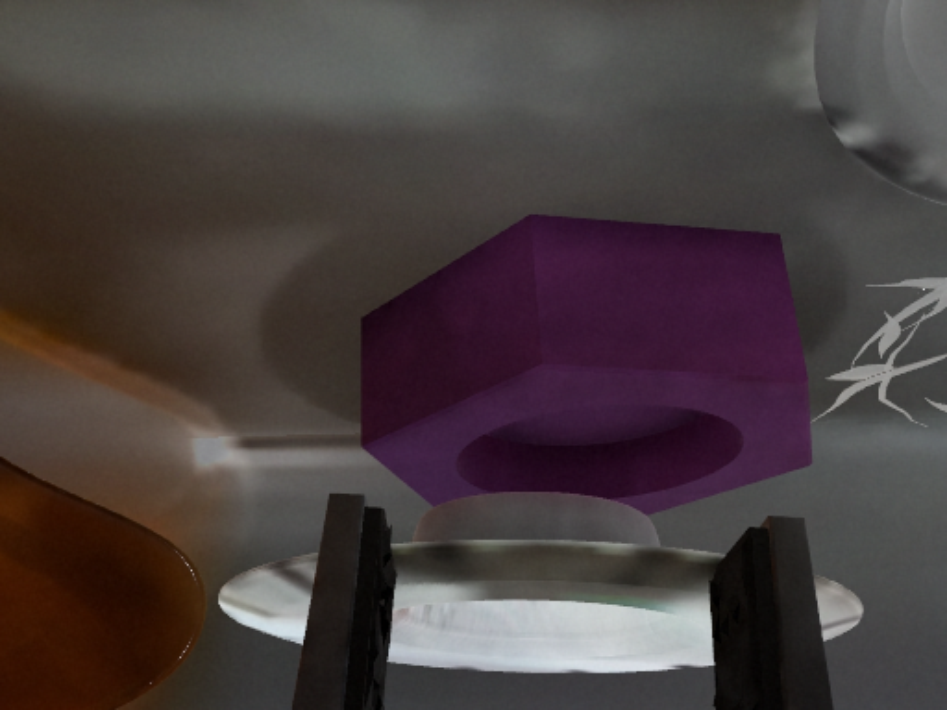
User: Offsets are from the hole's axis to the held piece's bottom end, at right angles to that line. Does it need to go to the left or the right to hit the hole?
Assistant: right

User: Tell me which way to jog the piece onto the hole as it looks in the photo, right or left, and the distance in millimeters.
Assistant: Right, 12.0 millimeters

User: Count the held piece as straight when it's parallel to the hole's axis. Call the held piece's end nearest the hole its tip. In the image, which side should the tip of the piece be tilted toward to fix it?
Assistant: Left

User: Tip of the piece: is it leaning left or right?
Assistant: Right.

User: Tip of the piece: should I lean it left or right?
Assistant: Left.
